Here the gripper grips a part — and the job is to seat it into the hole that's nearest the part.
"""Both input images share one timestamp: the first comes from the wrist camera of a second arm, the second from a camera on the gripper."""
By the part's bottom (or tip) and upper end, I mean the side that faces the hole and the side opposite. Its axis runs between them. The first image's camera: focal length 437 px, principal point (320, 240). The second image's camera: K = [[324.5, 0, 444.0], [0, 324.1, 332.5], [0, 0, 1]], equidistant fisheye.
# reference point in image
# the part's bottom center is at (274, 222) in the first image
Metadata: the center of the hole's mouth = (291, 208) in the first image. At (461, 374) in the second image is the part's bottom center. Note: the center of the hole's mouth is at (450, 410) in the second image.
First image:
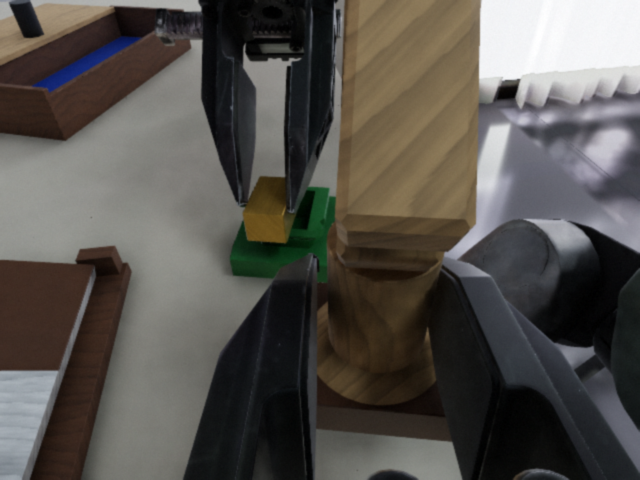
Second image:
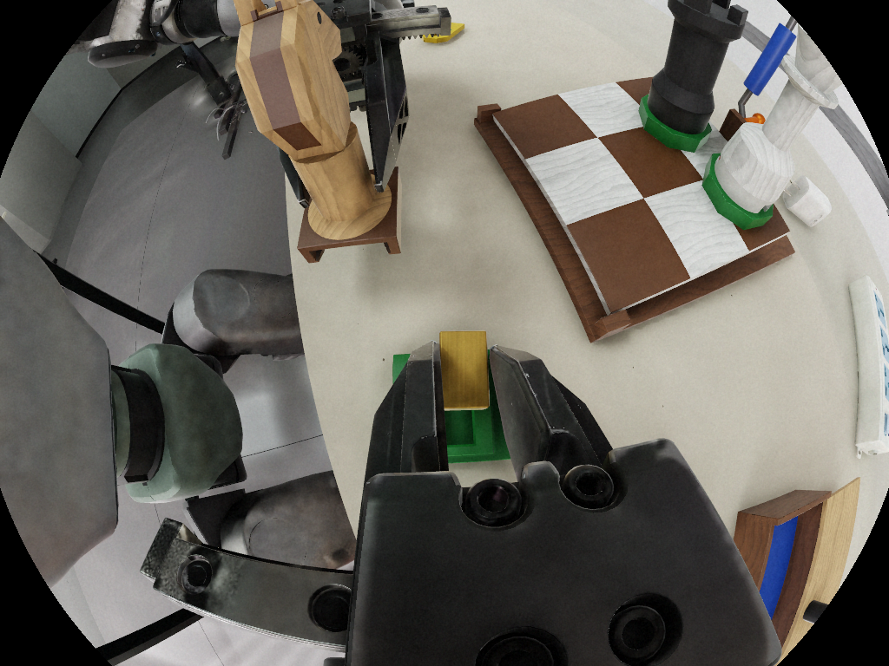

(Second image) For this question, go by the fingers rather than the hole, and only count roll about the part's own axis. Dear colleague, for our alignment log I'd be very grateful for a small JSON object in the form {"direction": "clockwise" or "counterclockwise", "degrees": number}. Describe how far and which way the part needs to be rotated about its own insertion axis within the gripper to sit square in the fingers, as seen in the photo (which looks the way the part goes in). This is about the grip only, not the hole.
{"direction": "counterclockwise", "degrees": 3}

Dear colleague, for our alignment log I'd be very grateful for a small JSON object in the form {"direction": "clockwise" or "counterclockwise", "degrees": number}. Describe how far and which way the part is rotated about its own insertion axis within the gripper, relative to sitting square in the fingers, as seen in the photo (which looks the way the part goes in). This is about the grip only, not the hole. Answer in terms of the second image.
{"direction": "clockwise", "degrees": 3}

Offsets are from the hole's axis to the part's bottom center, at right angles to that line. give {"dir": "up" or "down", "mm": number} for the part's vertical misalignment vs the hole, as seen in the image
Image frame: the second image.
{"dir": "up", "mm": 12.8}

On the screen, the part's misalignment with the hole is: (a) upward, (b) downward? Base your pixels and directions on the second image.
(a) upward

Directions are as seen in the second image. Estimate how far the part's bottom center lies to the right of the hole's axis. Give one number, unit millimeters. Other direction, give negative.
4.3

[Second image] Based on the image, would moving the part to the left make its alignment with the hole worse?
No

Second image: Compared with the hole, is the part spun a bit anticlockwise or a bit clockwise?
clockwise

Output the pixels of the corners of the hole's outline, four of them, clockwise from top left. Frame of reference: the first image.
(277, 188), (315, 190), (307, 229), (264, 227)

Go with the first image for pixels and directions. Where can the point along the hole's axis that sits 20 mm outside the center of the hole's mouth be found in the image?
(288, 168)

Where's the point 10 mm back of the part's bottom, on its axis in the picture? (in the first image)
(271, 202)

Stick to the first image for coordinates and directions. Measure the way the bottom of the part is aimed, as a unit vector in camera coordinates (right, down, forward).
[0.04, 0.76, 0.65]

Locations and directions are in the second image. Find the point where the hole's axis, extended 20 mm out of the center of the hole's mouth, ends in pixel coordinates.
(449, 406)

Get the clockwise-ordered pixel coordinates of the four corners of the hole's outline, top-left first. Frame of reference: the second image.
(424, 374), (472, 372), (476, 446), (427, 448)

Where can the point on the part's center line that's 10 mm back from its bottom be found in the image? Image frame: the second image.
(463, 370)

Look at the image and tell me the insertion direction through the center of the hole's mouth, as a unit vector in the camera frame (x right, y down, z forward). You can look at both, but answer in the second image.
[0.03, 0.29, 0.96]

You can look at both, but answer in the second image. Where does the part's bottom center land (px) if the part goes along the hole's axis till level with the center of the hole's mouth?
(461, 375)

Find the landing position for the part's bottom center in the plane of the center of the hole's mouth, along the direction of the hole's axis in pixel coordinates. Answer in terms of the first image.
(274, 226)
